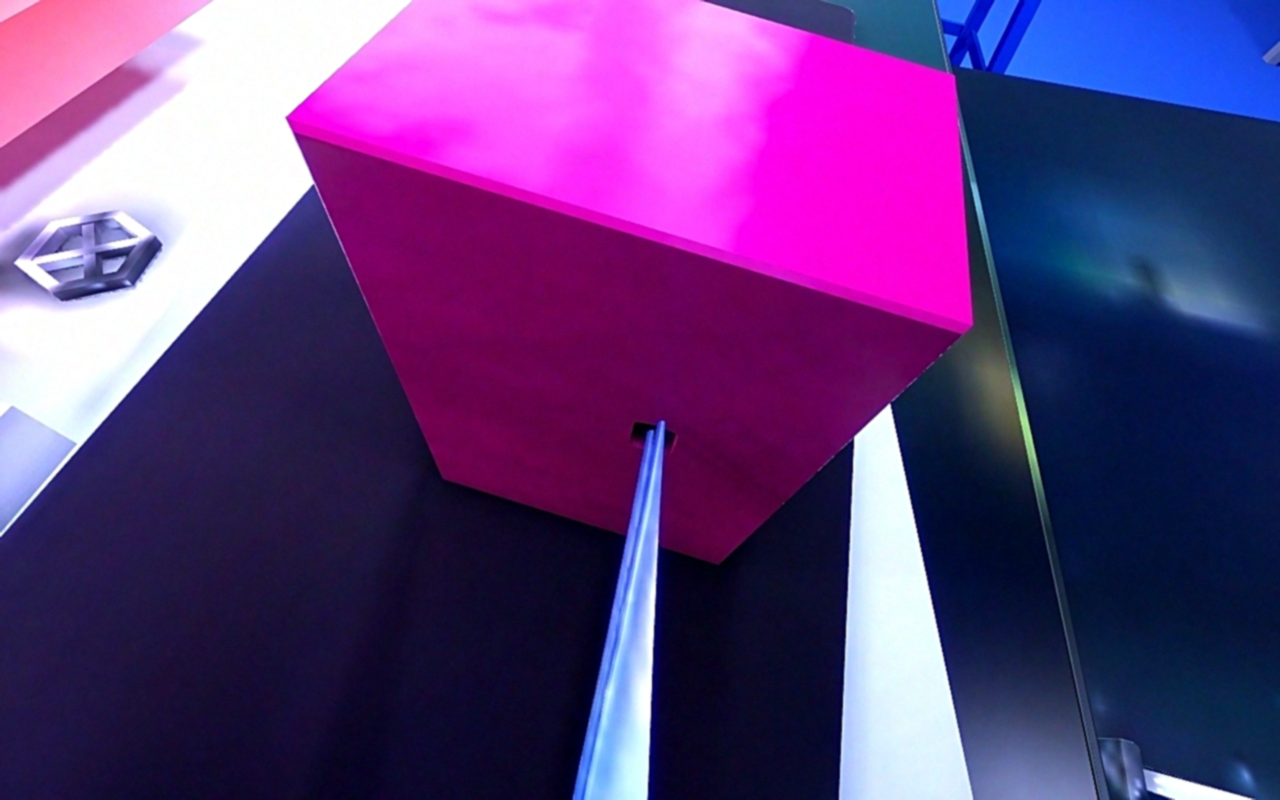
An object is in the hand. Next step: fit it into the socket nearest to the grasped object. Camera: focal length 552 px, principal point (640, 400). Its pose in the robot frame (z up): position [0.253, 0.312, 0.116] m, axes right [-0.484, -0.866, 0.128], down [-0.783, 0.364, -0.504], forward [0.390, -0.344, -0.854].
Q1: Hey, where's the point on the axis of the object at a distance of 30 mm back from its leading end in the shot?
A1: (622, 699)
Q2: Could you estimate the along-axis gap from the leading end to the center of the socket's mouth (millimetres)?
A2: 1.2 mm
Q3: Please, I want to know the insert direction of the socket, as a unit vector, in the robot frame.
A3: [0.71, -0.70, 0.00]
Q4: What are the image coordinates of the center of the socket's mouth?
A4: (653, 439)
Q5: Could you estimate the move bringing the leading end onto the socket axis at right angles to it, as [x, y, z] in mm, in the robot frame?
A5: [-0.1, -0.1, -5.5]
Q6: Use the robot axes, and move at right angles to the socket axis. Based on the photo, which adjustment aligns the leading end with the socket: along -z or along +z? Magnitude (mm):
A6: -z, 5.5 mm
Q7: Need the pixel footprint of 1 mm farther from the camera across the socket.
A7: 3.5
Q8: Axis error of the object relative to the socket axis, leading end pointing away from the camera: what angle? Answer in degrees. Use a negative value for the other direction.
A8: -4.9
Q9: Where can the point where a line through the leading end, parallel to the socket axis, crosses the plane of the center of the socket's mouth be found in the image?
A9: (658, 419)
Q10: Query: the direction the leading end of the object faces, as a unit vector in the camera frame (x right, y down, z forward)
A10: [0.13, -0.89, 0.45]
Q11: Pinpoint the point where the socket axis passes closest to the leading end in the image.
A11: (650, 446)
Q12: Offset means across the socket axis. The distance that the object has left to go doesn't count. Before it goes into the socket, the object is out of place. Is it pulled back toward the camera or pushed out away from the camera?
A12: Pulled back
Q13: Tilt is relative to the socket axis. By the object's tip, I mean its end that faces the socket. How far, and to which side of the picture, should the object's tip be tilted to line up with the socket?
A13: 8.4° to the right
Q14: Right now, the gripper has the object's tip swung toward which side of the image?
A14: Left
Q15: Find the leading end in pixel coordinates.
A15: (656, 427)
